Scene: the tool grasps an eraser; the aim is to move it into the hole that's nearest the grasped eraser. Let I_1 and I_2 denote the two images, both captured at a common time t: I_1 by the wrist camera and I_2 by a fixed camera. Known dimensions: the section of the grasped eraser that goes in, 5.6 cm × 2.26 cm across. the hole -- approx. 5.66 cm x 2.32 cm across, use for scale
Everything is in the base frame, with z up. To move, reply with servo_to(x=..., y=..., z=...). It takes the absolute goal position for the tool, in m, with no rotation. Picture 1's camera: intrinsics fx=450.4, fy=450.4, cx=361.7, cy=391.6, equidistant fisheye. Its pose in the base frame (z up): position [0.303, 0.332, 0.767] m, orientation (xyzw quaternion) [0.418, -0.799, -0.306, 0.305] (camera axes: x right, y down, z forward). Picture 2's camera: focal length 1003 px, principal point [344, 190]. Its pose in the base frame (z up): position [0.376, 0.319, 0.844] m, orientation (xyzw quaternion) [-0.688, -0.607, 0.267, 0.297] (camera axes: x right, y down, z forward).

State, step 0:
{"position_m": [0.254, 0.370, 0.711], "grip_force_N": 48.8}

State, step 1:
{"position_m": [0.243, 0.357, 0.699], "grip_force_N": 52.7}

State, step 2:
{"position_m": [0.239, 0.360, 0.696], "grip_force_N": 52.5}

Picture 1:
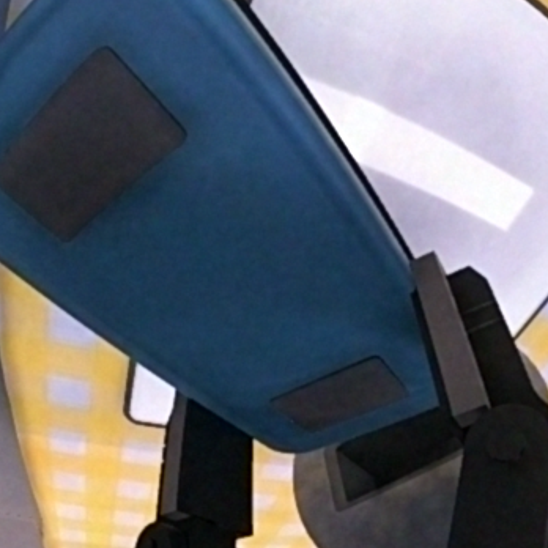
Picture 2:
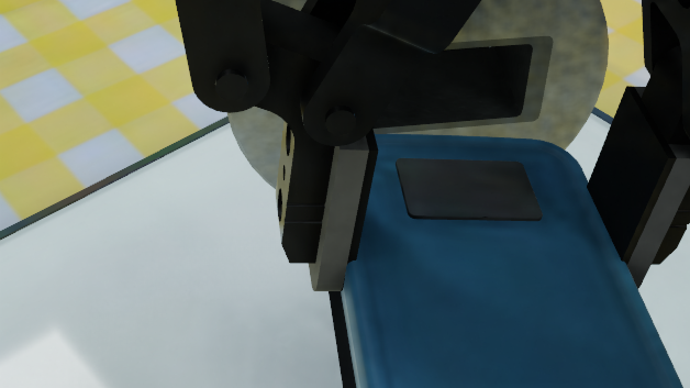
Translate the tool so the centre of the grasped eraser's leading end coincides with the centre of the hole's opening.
servo_to(x=0.204, y=0.361, z=0.693)
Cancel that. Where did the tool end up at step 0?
[0.254, 0.370, 0.711]
